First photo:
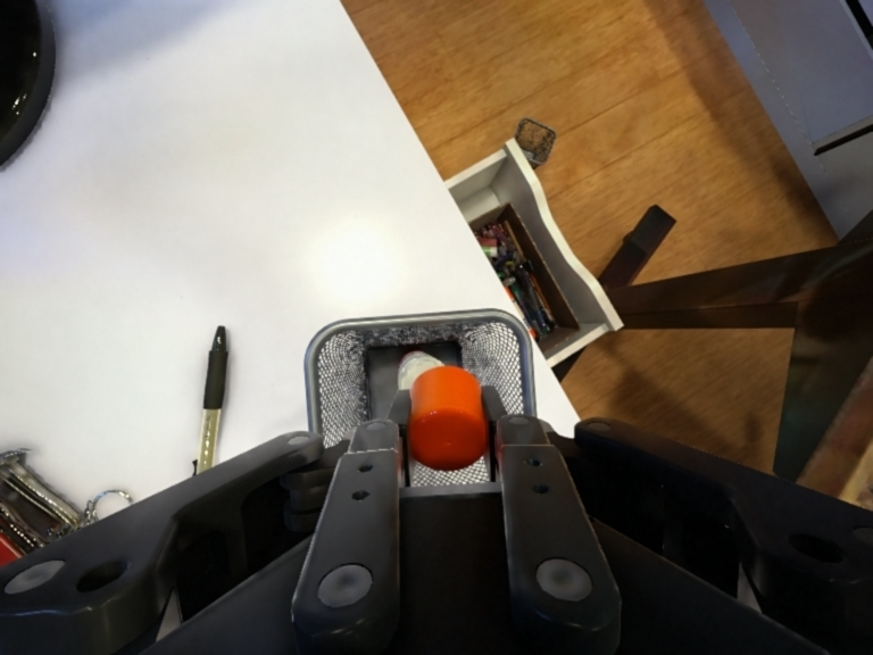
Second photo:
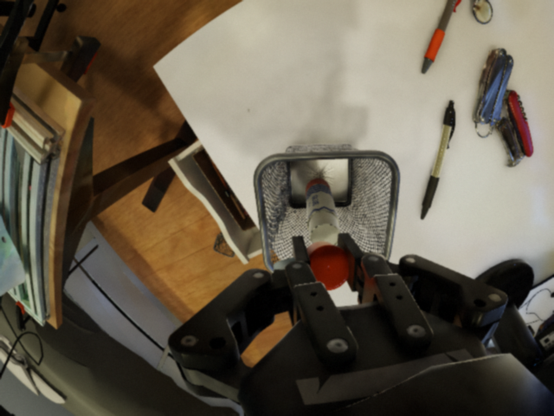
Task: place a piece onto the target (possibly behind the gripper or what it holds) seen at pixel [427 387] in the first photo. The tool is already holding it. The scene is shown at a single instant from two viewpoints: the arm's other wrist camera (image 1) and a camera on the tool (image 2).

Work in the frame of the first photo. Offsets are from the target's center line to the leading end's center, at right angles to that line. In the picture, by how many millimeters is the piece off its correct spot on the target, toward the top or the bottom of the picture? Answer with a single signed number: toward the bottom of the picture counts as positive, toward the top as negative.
-0.8 mm

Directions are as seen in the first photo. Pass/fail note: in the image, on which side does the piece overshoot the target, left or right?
Right

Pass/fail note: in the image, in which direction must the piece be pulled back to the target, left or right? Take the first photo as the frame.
Left

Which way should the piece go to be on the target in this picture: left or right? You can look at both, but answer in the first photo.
left

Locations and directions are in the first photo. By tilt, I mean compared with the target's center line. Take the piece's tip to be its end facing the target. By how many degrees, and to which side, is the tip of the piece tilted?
5° to the right

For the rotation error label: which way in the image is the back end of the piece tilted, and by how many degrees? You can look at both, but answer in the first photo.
Left, 5°

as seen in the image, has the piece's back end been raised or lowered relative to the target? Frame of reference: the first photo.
it's been lowered.

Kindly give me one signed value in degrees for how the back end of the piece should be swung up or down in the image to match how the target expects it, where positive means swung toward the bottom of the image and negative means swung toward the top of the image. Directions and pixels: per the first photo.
-28°

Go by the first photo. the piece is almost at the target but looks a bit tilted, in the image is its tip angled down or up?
its tip is angled up.
